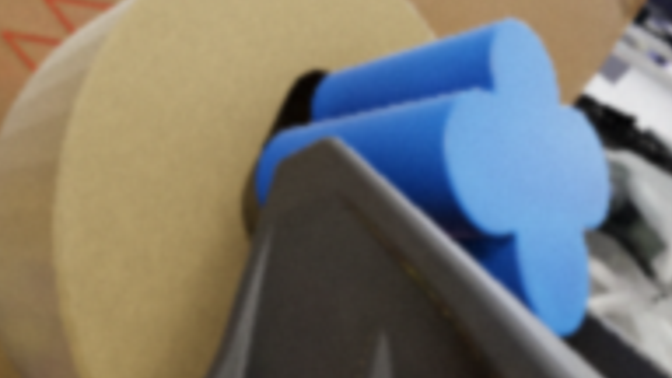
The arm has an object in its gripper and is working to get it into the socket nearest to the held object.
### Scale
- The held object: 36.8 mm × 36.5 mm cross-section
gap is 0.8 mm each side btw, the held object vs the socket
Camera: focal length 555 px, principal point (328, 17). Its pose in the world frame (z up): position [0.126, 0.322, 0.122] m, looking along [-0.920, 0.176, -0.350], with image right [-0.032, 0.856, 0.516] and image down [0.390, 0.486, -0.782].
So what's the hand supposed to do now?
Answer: Roll the object 15° counterclockwise, as seen from its back end. Then push it straight in.
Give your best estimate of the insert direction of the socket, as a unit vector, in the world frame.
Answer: [-0.52, -0.33, -0.79]
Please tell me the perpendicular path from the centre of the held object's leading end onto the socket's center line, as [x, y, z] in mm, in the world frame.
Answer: [0.2, -0.1, -0.1]
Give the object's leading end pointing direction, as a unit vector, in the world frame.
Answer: [-0.51, -0.30, -0.80]
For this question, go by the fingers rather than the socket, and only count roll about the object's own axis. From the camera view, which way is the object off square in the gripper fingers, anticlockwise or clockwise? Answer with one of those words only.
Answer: clockwise
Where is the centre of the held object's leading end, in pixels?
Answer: (350, 182)
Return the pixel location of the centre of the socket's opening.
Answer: (337, 184)
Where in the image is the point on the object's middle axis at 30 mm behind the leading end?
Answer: (482, 169)
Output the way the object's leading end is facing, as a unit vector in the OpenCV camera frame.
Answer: [-0.66, 0.28, 0.70]
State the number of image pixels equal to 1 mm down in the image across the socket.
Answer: 5.3
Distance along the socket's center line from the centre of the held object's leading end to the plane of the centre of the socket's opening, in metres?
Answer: 0.0032 m
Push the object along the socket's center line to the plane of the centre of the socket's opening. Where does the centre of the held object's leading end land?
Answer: (338, 183)
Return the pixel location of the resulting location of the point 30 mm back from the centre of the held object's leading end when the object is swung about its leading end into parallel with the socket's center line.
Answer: (484, 172)
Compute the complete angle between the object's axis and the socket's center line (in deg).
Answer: 1°
